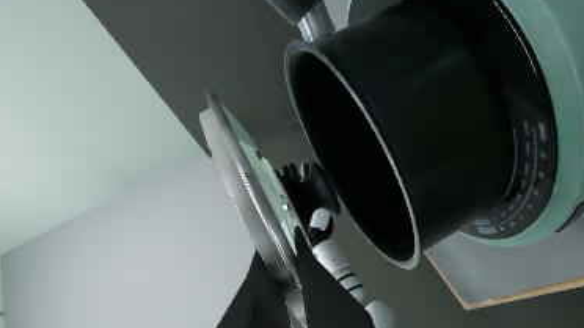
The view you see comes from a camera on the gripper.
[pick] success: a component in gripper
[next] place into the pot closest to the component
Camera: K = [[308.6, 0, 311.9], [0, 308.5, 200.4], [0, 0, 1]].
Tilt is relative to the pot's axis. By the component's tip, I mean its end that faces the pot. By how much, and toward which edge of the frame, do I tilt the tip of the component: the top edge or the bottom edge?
2° toward the top edge

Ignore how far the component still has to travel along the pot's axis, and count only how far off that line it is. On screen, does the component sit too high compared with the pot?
No
